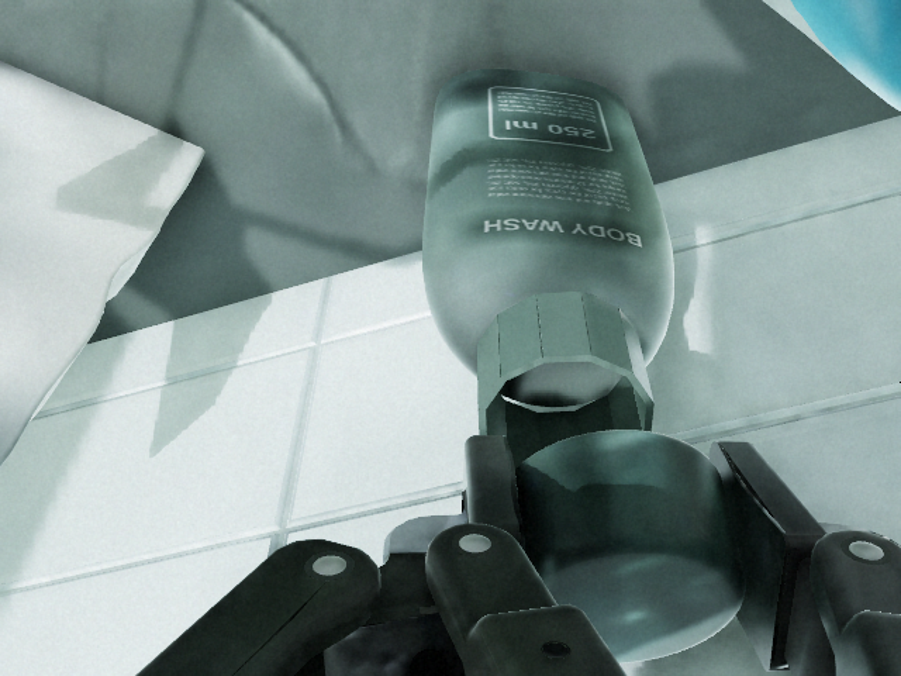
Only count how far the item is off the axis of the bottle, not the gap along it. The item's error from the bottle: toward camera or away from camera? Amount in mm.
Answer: Away from camera, 2.9 mm.
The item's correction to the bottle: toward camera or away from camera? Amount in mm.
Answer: Toward camera, 2.9 mm.
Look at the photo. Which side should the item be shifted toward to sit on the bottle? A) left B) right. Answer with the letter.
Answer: A
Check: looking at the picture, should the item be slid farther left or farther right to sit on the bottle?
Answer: Farther left
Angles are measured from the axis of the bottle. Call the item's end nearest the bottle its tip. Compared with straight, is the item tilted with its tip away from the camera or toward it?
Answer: It's tilted with its tip toward the camera.
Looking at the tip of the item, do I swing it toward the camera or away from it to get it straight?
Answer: Away
